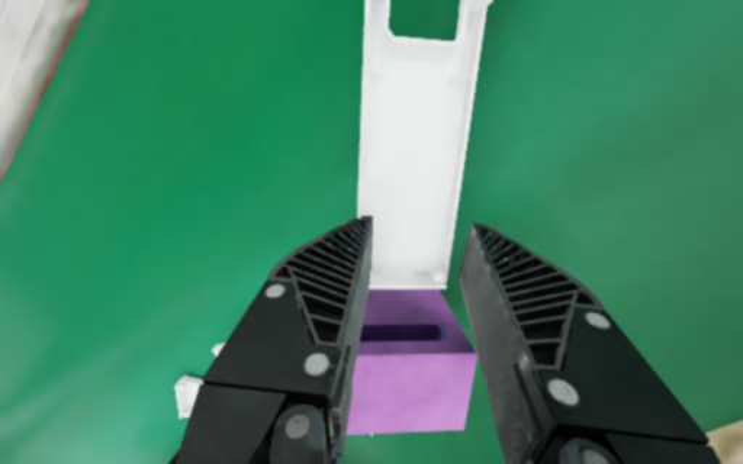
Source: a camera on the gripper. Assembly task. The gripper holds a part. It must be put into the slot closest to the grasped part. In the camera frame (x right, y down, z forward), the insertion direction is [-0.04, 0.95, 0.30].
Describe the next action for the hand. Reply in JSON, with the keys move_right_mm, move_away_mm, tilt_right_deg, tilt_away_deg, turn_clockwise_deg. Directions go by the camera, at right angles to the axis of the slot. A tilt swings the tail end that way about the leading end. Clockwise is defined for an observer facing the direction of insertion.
{"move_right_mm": -0.1, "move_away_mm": 0.0, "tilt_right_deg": -1, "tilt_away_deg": 0, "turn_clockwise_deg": 1}
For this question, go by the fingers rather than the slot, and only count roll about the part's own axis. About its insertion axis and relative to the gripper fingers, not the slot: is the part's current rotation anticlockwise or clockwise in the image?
anticlockwise
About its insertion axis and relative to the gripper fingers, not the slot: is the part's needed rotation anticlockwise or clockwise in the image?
clockwise
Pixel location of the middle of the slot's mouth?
(397, 332)
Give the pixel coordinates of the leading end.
(401, 283)
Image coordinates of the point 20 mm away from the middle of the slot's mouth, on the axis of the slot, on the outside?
(400, 291)
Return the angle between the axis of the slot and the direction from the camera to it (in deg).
53.8 degrees
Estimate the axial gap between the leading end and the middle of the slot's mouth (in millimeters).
24 mm
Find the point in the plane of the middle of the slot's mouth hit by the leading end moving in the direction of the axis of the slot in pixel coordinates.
(397, 332)
